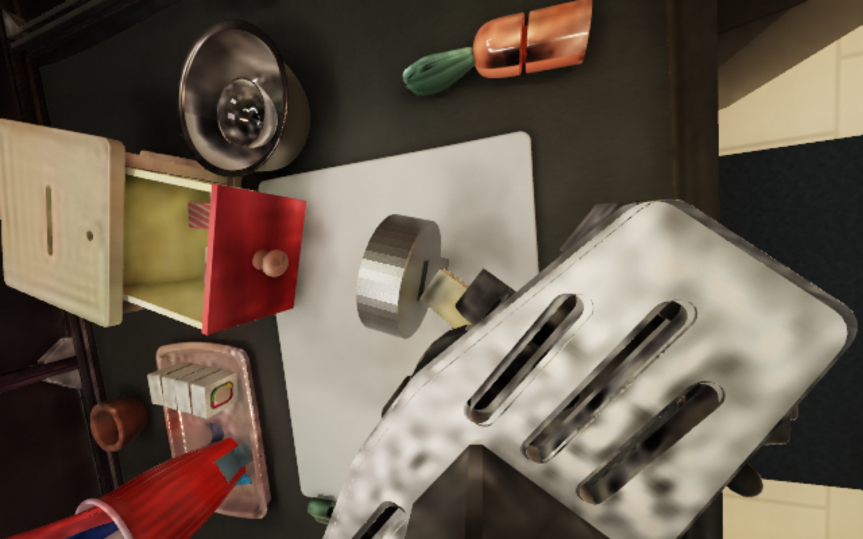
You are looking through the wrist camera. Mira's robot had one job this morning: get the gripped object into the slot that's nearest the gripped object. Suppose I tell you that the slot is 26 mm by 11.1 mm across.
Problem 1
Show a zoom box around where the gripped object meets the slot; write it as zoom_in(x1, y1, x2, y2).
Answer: zoom_in(380, 210, 520, 350)
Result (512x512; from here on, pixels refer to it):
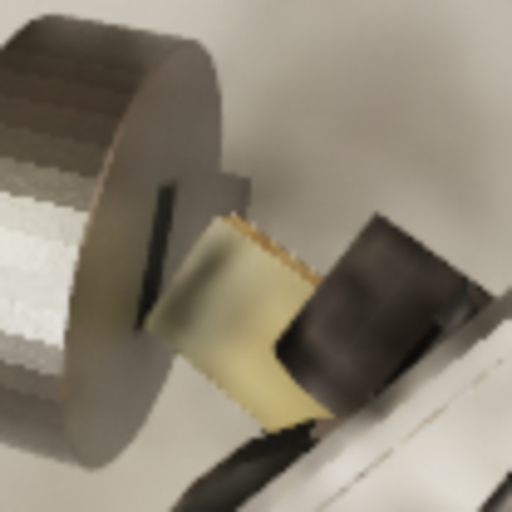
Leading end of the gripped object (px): [188, 267]
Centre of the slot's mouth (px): [156, 256]
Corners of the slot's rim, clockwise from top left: [159, 188], [178, 182], [153, 319], [134, 333]
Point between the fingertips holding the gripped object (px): [378, 402]
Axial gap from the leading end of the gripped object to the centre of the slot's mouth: 0.0051 m
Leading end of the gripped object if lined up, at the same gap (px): [183, 263]
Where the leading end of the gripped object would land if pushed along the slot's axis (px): [162, 261]

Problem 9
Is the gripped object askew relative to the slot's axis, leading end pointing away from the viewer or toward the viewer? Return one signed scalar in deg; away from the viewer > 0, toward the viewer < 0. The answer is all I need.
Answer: 2.4

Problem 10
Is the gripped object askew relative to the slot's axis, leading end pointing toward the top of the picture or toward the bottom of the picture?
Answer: Up

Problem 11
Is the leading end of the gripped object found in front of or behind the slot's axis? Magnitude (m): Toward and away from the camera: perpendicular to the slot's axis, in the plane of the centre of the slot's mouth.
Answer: Hard to tell from this view: somewhere between 0.0060 m in front and 0.0080 m behind. I'd look again from closer, or from another side.

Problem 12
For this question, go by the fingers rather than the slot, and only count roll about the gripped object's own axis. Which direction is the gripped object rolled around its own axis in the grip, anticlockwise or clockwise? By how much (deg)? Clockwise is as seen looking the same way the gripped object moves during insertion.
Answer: 0.3° clockwise

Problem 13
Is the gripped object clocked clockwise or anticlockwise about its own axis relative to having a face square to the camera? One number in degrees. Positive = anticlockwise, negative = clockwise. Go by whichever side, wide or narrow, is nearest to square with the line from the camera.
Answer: 18.0
